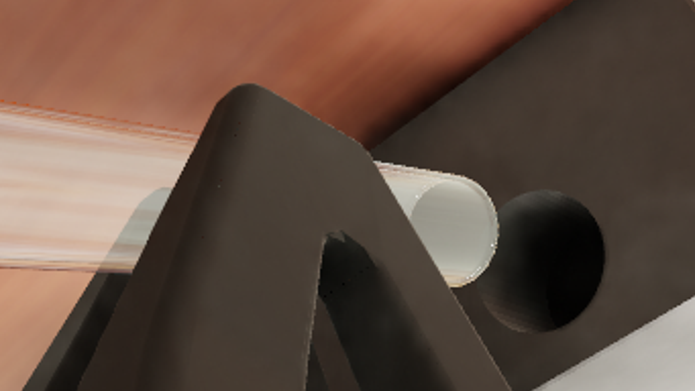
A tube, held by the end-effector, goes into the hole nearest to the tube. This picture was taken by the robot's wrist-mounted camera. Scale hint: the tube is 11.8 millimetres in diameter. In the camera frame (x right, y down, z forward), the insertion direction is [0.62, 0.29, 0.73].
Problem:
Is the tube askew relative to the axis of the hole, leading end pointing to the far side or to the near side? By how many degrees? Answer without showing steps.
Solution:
far side, 2°
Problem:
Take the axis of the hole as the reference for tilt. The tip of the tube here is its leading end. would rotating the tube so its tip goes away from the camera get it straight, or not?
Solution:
no
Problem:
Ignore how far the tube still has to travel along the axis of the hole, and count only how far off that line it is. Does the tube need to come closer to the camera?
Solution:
Yes.
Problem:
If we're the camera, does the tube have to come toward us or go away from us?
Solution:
toward us
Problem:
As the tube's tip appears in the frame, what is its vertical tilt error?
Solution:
Tip tilted up
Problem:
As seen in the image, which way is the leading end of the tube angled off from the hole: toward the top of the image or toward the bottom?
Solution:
top
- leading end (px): (450, 230)
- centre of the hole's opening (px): (537, 260)
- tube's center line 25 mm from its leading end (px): (293, 214)
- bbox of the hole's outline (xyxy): [474, 190, 604, 332]
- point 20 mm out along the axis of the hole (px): (442, 221)
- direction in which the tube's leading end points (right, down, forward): [0.64, 0.14, 0.75]
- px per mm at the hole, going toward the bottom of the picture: 8.8
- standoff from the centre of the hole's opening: 15 mm
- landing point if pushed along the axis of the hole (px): (522, 259)
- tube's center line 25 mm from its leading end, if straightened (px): (300, 170)
